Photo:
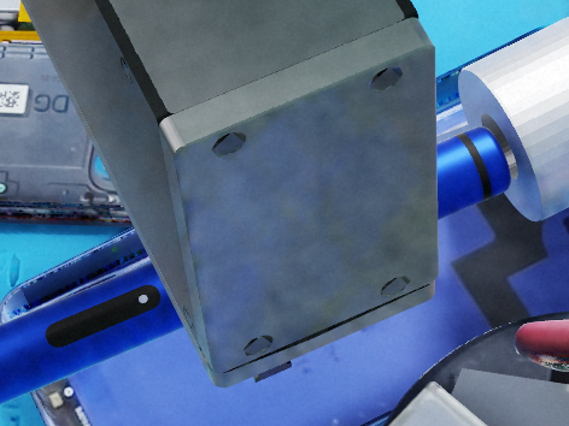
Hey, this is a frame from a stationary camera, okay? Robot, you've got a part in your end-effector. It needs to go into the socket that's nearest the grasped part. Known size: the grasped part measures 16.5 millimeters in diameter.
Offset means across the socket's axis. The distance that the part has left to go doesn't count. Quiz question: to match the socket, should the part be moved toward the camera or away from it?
Away from it
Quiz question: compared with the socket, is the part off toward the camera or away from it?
Toward it
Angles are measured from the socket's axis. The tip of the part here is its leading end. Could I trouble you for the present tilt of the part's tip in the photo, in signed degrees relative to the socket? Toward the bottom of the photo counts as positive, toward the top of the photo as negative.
+4°
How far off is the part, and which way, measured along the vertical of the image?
2.0 mm toward the bottom
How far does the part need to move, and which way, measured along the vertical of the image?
2.0 mm toward the top
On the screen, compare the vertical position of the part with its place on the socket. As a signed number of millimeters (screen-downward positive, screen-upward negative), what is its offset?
+2.0 mm
